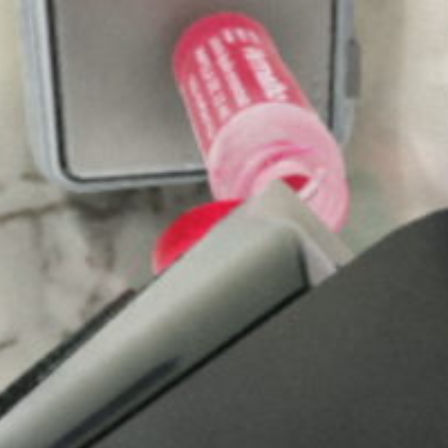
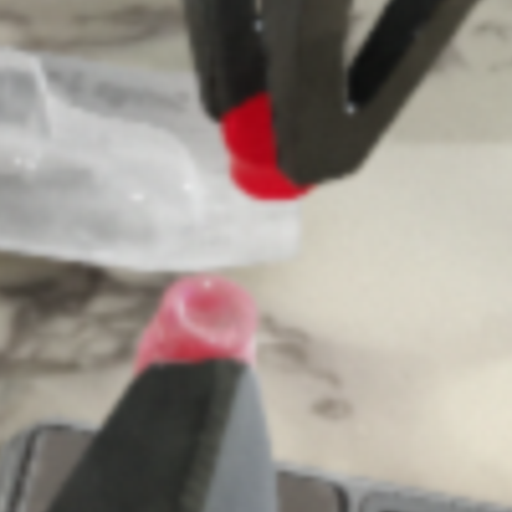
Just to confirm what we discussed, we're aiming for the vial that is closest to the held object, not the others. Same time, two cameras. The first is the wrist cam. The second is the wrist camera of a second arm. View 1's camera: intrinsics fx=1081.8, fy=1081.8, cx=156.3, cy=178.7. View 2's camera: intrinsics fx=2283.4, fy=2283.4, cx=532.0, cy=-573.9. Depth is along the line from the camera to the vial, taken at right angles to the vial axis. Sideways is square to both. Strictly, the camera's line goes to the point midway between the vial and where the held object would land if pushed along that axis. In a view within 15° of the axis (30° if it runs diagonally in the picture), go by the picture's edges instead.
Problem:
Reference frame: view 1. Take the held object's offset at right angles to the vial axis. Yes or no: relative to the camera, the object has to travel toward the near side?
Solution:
No
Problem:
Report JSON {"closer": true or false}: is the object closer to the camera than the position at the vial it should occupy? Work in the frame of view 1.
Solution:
{"closer": true}
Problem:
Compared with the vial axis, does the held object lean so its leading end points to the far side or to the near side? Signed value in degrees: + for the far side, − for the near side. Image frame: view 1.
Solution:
-13
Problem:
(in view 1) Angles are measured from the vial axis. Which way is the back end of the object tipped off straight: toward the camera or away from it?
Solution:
The back end is tipped away from the camera.
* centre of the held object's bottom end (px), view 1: (222, 252)
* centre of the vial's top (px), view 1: (292, 208)
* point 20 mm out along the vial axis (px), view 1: (329, 285)
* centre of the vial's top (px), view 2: (211, 307)
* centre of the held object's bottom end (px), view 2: (278, 167)
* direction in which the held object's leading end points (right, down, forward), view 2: [-0.04, 0.92, 0.40]
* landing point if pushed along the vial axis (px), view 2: (251, 260)
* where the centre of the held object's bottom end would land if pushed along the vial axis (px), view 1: (199, 179)
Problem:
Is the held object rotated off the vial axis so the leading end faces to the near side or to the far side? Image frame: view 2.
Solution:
far side
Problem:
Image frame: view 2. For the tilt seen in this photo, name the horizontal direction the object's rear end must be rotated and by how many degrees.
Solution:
Right, 13°
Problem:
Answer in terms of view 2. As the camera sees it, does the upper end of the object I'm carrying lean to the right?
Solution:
No
